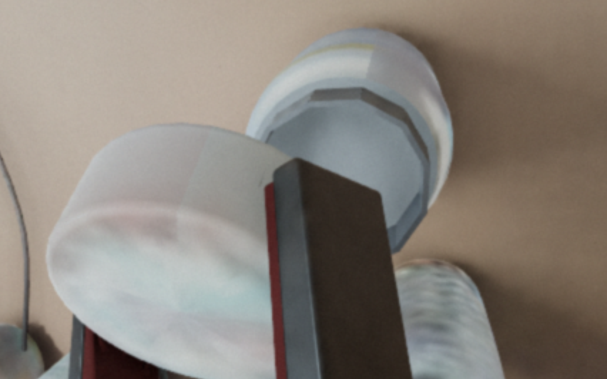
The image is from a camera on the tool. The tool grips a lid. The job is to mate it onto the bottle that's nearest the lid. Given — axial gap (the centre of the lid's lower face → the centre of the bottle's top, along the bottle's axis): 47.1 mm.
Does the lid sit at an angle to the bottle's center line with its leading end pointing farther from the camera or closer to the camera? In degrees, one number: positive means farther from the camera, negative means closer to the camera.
-26

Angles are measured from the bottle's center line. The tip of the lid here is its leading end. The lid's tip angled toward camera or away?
toward
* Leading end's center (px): [211, 226]
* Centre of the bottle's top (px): [333, 190]
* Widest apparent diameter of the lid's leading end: 272 px
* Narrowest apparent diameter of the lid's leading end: 173 px
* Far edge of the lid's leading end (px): [182, 292]
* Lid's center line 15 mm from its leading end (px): [188, 288]
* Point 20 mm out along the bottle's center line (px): [326, 218]
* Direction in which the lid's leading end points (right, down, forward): [0.30, -0.77, 0.56]
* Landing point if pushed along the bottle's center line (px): [257, 158]
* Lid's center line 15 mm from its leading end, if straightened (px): [189, 258]
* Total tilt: 27°
